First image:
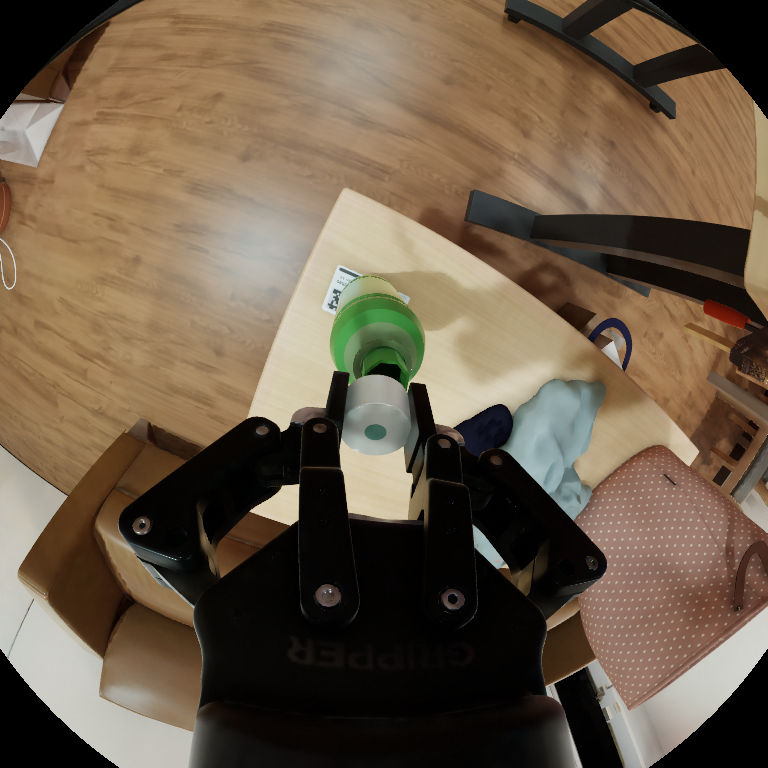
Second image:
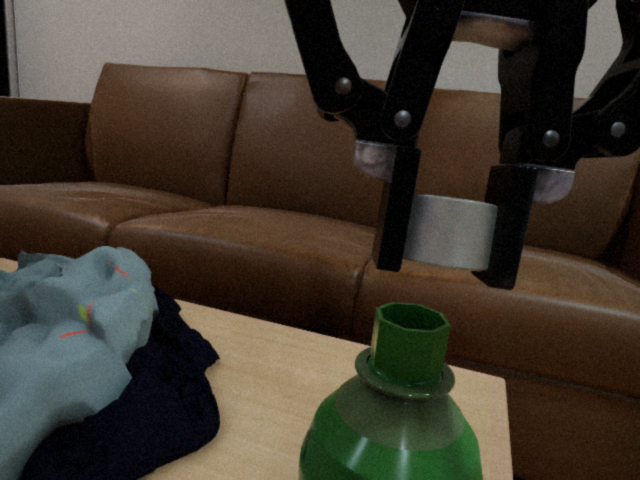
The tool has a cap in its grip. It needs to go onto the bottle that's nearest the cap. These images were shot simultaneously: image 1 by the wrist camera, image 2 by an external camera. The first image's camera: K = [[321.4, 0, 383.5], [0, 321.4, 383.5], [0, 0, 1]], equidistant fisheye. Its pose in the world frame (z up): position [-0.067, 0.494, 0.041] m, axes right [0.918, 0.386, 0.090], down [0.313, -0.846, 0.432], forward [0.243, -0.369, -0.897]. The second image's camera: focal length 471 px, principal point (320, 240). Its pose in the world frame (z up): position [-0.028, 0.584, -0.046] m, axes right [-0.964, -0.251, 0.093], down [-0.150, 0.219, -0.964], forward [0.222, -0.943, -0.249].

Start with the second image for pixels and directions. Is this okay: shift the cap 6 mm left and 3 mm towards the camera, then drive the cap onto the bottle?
Not yet. Tilt the cap's tail end 10.7 degrees towards the camera, pivoting on its leading end. Then make that move, and push it straight on.
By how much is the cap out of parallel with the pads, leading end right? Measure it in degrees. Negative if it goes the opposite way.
0.4
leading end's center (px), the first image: (375, 400)
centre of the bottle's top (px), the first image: (386, 381)
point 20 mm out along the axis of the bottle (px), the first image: (390, 400)
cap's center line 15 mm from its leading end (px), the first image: (375, 423)
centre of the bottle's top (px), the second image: (412, 316)
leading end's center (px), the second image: (439, 262)
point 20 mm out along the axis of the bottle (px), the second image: (421, 258)
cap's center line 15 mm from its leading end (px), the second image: (446, 216)
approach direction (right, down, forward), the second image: [-0.09, 0.96, 0.25]
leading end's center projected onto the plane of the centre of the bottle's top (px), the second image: (430, 316)
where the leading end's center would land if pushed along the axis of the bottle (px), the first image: (373, 383)
